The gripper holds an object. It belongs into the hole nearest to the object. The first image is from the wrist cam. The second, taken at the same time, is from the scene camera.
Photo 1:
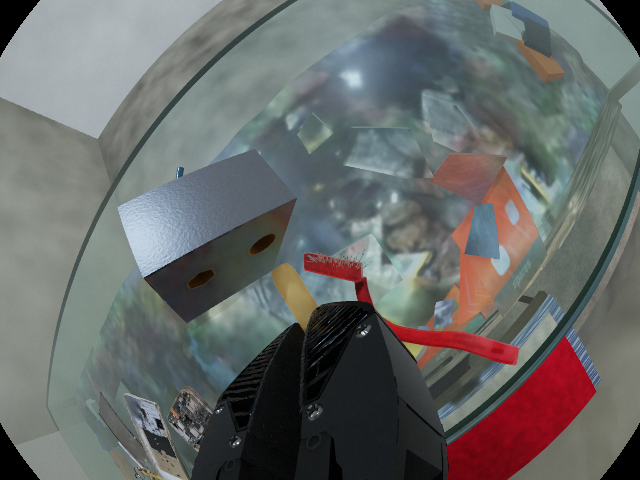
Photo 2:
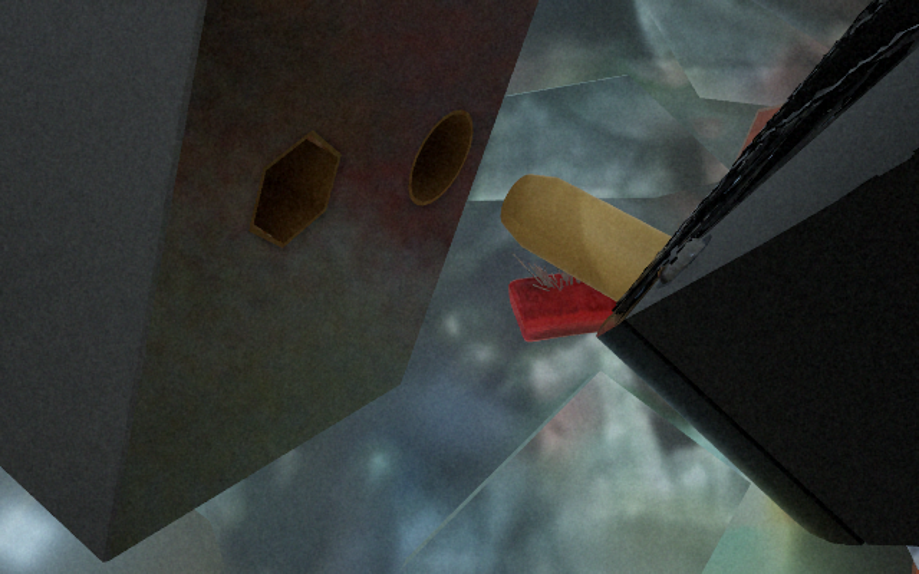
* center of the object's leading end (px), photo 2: (519, 200)
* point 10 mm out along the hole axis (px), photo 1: (272, 258)
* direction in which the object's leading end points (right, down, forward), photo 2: [-0.75, -0.48, 0.47]
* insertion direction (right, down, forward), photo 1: [-0.62, -0.75, 0.22]
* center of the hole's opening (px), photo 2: (441, 158)
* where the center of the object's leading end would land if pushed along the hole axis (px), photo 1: (262, 244)
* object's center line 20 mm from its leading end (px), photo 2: (617, 254)
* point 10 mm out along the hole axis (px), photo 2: (487, 183)
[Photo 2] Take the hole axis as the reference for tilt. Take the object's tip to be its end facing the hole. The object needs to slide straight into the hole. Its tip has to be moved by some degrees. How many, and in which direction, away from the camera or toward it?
7 degrees, toward the camera.
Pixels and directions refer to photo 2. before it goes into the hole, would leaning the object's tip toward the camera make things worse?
no
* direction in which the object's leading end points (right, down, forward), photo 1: [-0.54, -0.78, 0.32]
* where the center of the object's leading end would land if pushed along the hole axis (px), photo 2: (441, 158)
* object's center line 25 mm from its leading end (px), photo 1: (304, 308)
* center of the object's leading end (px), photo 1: (279, 268)
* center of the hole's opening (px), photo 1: (262, 244)
